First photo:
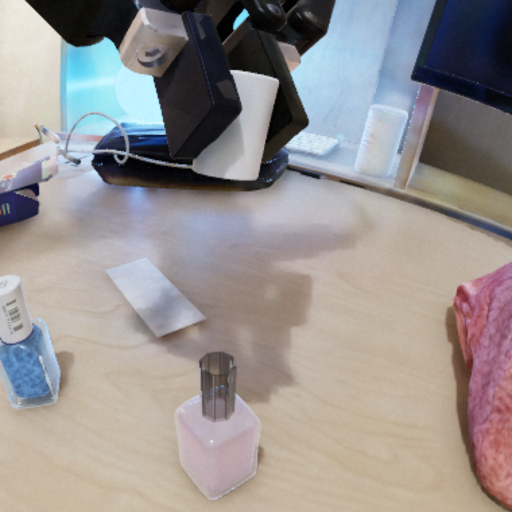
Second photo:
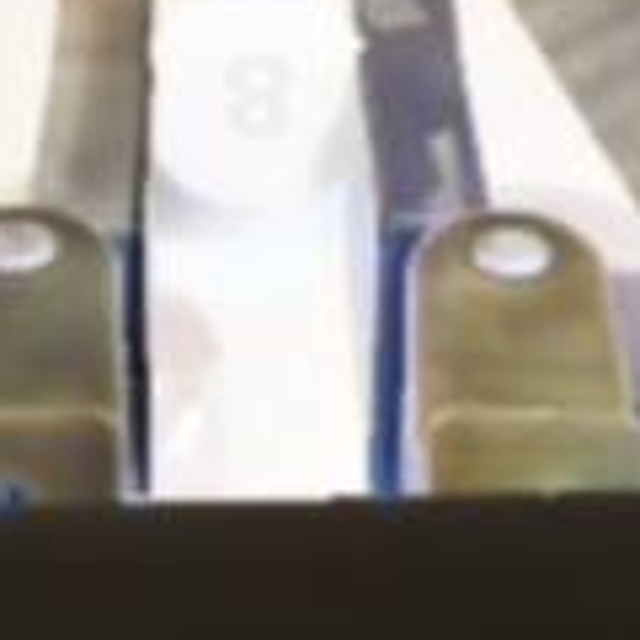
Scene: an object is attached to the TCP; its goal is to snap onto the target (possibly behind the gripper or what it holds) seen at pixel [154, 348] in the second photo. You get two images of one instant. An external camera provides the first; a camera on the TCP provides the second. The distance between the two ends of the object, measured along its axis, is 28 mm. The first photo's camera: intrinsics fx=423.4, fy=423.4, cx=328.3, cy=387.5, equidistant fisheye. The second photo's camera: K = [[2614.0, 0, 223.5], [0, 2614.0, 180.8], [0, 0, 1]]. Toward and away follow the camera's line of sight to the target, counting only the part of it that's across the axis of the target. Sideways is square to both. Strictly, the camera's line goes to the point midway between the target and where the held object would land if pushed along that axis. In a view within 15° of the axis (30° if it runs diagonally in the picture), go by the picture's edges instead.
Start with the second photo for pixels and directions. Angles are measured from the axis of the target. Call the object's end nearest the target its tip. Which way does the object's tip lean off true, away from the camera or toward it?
Away

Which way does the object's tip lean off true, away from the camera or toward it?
Away

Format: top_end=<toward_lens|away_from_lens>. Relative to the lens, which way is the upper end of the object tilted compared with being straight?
top_end=toward_lens

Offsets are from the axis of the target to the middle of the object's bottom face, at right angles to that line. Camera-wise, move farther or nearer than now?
Farther

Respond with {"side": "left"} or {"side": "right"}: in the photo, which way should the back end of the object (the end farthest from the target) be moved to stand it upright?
{"side": "right"}

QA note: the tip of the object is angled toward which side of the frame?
Right

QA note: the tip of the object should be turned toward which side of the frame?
Left
